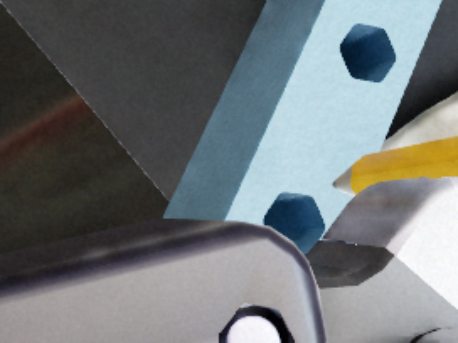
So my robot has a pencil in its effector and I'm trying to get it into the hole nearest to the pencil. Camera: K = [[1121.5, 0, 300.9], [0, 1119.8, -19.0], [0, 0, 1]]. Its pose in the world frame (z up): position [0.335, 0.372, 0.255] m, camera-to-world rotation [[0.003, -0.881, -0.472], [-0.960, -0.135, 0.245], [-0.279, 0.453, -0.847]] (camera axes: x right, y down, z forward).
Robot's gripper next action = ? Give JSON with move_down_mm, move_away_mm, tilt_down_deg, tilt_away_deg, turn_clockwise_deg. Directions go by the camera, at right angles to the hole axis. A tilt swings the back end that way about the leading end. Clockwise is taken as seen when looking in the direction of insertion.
{"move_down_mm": 5.8, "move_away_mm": 0.5, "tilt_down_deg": 0, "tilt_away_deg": -1, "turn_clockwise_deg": 0}

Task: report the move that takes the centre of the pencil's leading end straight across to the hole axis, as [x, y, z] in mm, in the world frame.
[-4.5, -2.1, 3.0]

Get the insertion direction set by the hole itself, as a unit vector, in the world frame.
[-0.63, 0.55, -0.55]

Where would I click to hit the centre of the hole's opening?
[294, 224]

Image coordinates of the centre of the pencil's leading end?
[334, 184]

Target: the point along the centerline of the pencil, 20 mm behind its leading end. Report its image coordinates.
[389, 176]

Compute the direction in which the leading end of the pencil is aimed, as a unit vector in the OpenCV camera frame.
[-0.39, 0.23, 0.89]

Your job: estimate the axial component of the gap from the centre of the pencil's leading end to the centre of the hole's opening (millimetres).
21.5

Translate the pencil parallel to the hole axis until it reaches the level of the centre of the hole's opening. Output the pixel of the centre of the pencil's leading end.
[287, 192]

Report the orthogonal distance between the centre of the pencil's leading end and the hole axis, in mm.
5.8
